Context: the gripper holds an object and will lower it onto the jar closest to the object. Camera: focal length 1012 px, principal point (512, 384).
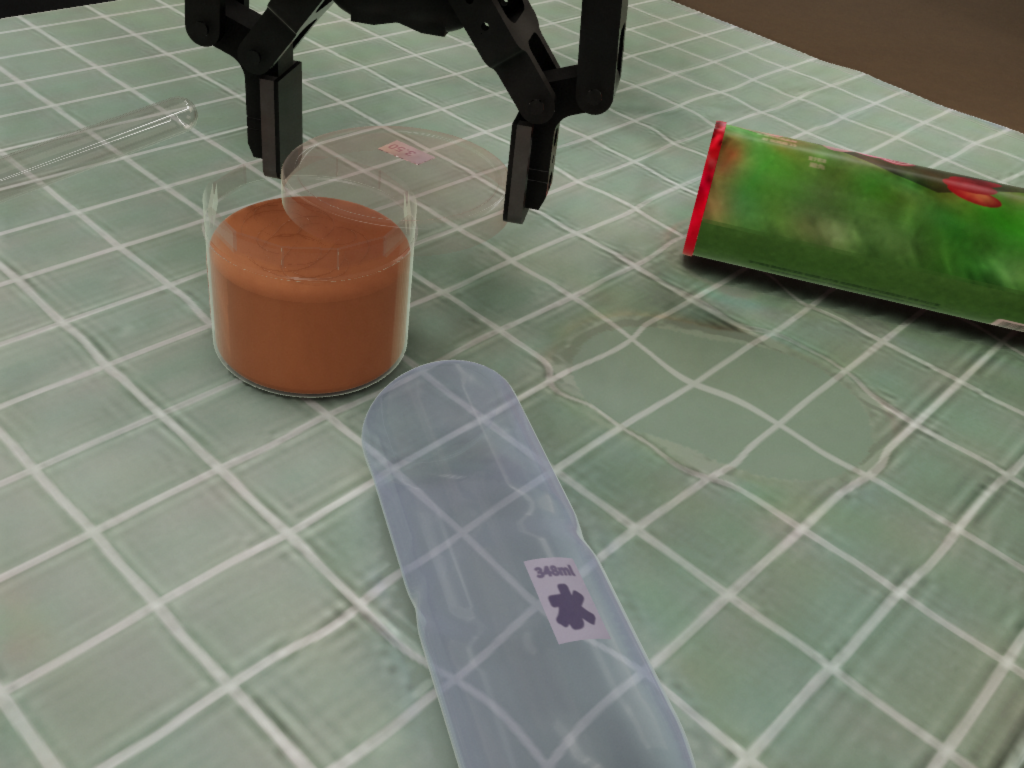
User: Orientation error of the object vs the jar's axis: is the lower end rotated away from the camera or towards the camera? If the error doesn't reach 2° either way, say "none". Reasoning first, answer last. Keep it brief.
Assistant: If it were straight, the object would be seen about 62° from end-on
It's seen about 63° from end-on
Its back end leans 63 - 62 = 1° away from the camera, so its lower end points towards the camera
Final answer: none
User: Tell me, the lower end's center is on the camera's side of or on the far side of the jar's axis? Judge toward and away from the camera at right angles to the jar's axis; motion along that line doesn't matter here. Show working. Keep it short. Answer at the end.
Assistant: Lower end at (398, 198), jar at (312, 198)
Gap along the axis ≈ 8.9 mm
Pushed straight on, it lands at (396, 220)
Its miss has a component of 17.1 px towards the camera
Scale that way ≈ 1.3 px/mm
Offset = 17.1 / 1.3 = 13.2 mm
Final answer: Camera's side
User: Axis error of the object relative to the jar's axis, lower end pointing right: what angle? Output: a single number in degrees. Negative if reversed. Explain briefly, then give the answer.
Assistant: Lower end at (398, 198)
10 mm back along its center line: (399, 173)
If it were straight, that would be at (399, 173)
The difference has a component of 0.4 px left
At about 2.81 px/mm, that's 0.4 / 2.81 = 0.1 mm
Its back end leans asin(0.1 / 10) = 1° that way, so its lower end points right
Final answer: 1
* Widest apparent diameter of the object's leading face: 230 px
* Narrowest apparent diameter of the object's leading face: 105 px
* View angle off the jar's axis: 62°
